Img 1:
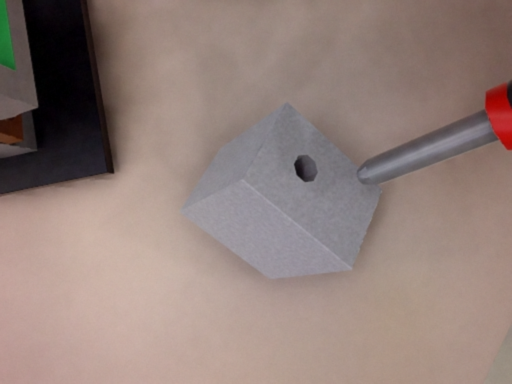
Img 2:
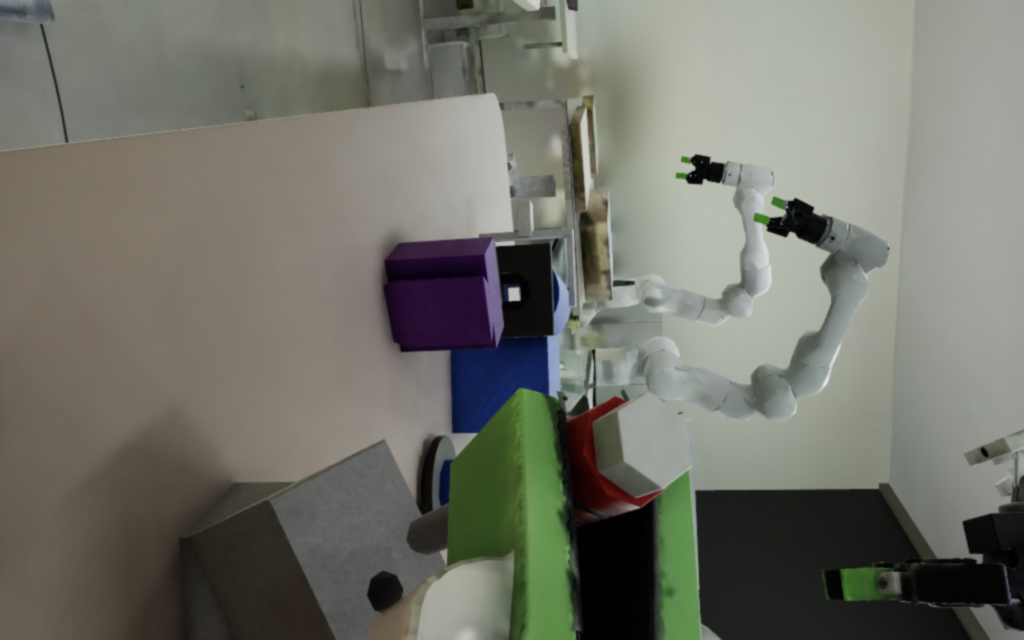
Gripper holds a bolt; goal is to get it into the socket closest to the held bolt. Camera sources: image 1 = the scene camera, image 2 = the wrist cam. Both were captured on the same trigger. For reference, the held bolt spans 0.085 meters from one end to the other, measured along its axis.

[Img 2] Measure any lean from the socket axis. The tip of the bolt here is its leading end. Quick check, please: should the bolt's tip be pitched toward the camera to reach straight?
Yes
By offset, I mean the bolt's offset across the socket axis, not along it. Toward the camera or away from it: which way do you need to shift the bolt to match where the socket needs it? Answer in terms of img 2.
Away
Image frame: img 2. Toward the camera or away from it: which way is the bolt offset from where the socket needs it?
Toward
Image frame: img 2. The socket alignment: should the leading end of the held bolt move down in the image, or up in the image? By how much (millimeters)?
Down, 9.7 mm
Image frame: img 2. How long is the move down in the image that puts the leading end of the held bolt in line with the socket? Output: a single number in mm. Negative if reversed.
+9.7
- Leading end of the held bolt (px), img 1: (361, 176)
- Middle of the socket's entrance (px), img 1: (306, 168)
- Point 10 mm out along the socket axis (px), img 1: (325, 159)
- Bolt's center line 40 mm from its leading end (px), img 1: (495, 123)
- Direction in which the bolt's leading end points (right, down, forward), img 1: [-0.64, 0.30, 0.71]
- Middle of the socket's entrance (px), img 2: (385, 592)
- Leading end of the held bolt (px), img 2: (416, 538)
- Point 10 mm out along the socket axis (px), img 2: (408, 587)
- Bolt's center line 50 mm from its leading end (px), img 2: (527, 492)
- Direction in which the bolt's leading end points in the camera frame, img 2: [-0.48, 0.39, 0.79]
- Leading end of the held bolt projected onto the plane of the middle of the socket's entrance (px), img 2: (375, 551)
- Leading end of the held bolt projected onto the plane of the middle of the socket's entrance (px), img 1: (323, 190)
